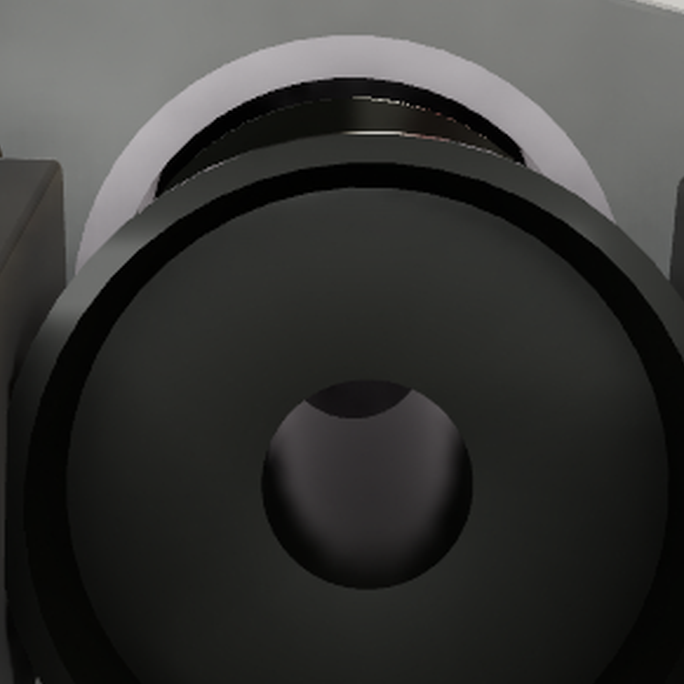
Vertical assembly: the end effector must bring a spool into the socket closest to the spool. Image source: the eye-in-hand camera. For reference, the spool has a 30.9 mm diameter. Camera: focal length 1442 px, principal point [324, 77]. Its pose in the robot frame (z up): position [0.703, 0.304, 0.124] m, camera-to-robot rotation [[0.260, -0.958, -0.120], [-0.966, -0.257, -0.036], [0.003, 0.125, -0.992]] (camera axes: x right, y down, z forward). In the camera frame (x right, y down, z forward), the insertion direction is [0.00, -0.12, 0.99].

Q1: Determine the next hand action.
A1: Tilt the spool's tail end 5.5° away from the camera, pivoting on its leading end. Move the spool 0.8 mm toward the camera. Then guide it straight in.
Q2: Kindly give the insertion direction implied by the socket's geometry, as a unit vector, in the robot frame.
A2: [0.00, 0.00, -1.00]
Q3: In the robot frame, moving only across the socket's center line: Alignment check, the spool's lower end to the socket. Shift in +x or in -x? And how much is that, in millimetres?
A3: +x, 0.7 mm
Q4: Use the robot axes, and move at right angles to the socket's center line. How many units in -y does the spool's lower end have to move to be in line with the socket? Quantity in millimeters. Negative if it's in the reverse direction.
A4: -0.2
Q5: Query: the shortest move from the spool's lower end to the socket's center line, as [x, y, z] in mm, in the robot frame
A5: [0.7, 0.2, 0.0]
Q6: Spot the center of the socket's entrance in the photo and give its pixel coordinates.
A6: [350, 312]
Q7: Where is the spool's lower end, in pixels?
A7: [352, 336]
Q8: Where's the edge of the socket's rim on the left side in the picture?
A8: [114, 329]
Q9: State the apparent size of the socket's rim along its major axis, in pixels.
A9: 473 px
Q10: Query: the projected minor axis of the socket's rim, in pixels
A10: 457 px
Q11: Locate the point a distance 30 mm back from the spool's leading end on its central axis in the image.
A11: [366, 477]
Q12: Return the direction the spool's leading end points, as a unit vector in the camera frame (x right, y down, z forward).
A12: [0.00, -0.03, 1.00]
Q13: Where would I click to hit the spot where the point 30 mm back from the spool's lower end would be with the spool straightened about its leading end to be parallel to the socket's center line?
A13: [367, 541]
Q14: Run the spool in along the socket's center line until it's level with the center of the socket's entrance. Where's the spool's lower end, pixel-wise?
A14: [351, 323]
